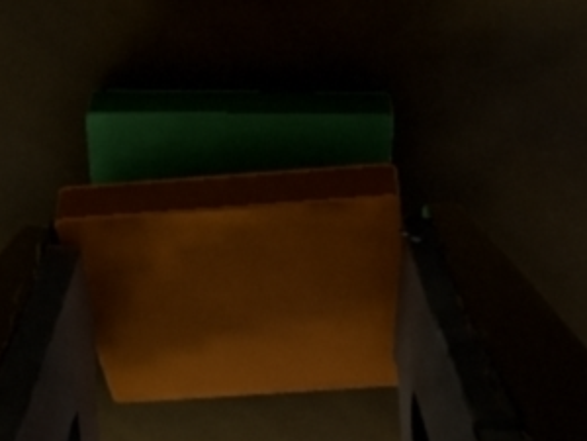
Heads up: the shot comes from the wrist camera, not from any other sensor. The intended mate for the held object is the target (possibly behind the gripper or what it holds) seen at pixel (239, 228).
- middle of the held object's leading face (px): [244, 274]
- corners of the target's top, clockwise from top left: [83, 113], [395, 116], [377, 329], [102, 327]
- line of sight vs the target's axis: 45°
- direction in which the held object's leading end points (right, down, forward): [-0.01, -0.66, 0.75]
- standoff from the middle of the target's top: 7.8 mm
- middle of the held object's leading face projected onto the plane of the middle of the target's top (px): [245, 204]
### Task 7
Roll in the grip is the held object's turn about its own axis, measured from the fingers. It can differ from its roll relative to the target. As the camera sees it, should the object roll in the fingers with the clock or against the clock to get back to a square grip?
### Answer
with the clock
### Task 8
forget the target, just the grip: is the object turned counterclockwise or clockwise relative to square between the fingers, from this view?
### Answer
counterclockwise
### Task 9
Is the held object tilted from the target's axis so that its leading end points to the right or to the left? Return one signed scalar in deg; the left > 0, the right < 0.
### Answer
+1
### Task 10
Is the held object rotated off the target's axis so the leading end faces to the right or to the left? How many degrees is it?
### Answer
left, 1°
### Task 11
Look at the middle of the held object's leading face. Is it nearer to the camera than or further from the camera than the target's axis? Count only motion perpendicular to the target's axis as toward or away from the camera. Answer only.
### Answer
nearer
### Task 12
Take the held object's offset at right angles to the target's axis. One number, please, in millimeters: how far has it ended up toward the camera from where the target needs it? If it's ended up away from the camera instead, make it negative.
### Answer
+2.7 mm
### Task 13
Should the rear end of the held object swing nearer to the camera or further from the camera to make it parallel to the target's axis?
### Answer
nearer
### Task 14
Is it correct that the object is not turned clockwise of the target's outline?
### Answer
Yes
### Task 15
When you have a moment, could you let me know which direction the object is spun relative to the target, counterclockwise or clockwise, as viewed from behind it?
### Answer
Counterclockwise
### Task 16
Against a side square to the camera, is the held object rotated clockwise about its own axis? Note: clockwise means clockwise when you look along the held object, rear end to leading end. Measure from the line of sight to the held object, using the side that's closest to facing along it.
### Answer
no
